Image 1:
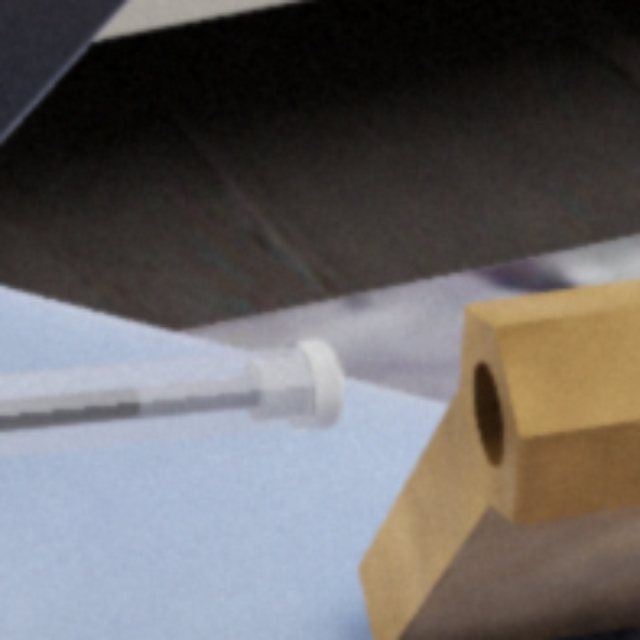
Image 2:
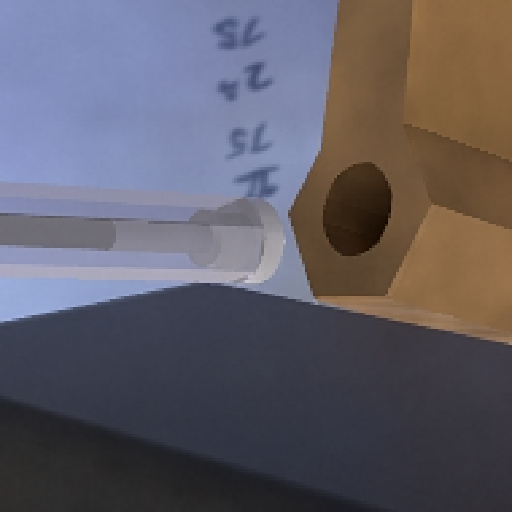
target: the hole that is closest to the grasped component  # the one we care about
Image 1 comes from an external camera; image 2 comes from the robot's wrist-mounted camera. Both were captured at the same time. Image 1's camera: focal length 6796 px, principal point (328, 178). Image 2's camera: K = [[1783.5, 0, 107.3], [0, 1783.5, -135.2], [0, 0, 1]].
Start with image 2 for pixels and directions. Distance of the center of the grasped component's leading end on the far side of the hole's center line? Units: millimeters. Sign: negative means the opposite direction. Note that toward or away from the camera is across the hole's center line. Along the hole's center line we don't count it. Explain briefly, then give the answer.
Image 2: leading end at (260, 240), hole at (356, 209)
Image 1: leading end at (330, 384), hole at (488, 414)
Let g be the gap along the axis, d the offset away from image 2's camera, and s the offset downward in image 2
s ≈ 5.5 mm
In image 2 it looks 7.6 mm out along the axis: 0.72 g + 0.69 d - 0.01 s = 7.6
In image 1 it looks -4.5 mm across the axis (down is positive): 1.0 d - 0.04 s = -4.5
Solving: g = 14.7 mm, d = -4.3 mm
=> -4.3
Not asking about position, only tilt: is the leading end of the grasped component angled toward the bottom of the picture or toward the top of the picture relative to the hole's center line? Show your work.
Leading end at (260, 240)
20 mm back along its center line: (88, 233)
If it were straight, that would be at (92, 191)
The difference has a component of 40.9 px toward the bottom of the picture
At about 11.77 px/mm, that's 40.9 / 11.77 = 3.5 mm
Its tail end leans asin(3.5 / 20) = 10° that way, so its leading end points toward the top of the picture
=> up
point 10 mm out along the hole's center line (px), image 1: (377, 430)
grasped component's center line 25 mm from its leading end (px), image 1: (56, 410)
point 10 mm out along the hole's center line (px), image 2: (284, 186)
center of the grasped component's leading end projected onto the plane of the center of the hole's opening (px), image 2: (371, 273)
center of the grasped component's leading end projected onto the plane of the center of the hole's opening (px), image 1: (495, 359)
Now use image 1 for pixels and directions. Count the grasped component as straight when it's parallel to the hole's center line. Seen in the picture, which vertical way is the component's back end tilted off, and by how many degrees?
Up, 3°
